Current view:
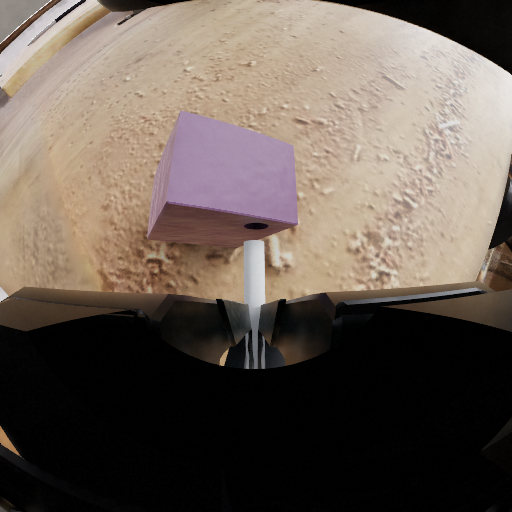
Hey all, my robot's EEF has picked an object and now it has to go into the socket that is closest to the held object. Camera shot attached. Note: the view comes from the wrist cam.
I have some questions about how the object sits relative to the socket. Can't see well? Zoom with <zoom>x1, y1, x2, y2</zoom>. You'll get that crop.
<zoom>180, 190, 310, 320</zoom>
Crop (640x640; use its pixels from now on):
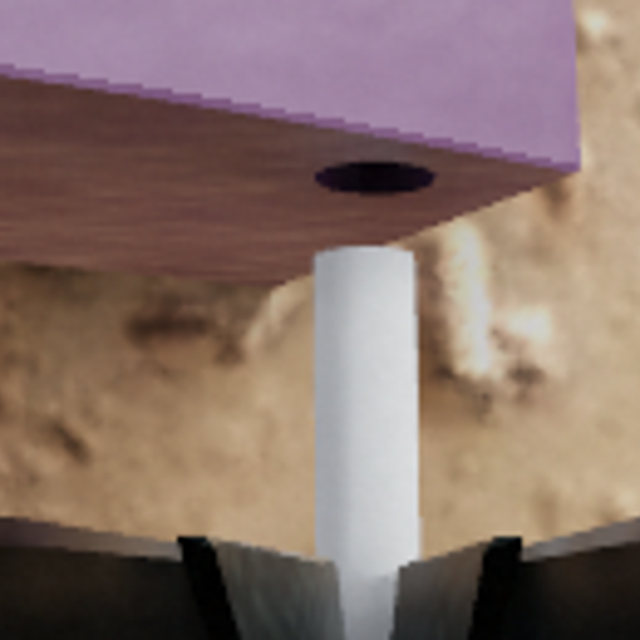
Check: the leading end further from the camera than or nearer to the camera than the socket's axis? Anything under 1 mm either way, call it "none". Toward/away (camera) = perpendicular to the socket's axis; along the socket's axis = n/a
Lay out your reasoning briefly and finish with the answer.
Leading end at (363, 258), socket at (375, 178)
Gap along the axis ≈ 5.5 mm
Pushed straight in, it lands at (364, 189)
Its miss has a component of 10.7 px further from the camera
Scale that way ≈ 3.49 px/mm
Offset = 10.7 / 3.49 = 3.1 mm
Answer: further
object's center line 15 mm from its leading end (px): (366, 451)
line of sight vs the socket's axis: 74 deg
